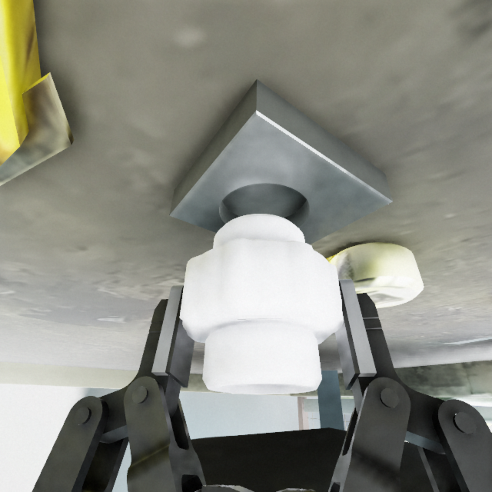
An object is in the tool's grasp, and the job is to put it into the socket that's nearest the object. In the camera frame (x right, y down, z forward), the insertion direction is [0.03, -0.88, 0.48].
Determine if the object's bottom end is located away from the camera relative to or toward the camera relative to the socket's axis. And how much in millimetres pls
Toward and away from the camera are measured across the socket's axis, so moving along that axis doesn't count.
2.1 mm away

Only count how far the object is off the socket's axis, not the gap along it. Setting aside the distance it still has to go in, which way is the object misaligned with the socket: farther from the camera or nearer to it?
Farther

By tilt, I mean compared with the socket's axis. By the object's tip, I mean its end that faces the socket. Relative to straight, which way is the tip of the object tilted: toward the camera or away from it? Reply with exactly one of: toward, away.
away

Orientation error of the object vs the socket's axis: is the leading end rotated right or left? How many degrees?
1° left

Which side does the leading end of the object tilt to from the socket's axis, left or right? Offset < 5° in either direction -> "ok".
ok

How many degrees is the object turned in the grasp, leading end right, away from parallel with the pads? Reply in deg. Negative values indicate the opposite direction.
-1

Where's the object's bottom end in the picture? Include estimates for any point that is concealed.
(258, 239)

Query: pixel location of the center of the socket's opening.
(264, 213)

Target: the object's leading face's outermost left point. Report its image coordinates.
(216, 240)

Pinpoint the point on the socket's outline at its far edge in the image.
(263, 236)

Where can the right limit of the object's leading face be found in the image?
(301, 238)

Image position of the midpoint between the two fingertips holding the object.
(261, 294)

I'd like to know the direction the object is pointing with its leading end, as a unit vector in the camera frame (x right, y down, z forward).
[0.01, -0.84, 0.54]

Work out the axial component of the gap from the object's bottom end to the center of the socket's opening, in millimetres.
13.6

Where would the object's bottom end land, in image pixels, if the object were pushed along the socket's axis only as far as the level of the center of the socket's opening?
(258, 216)
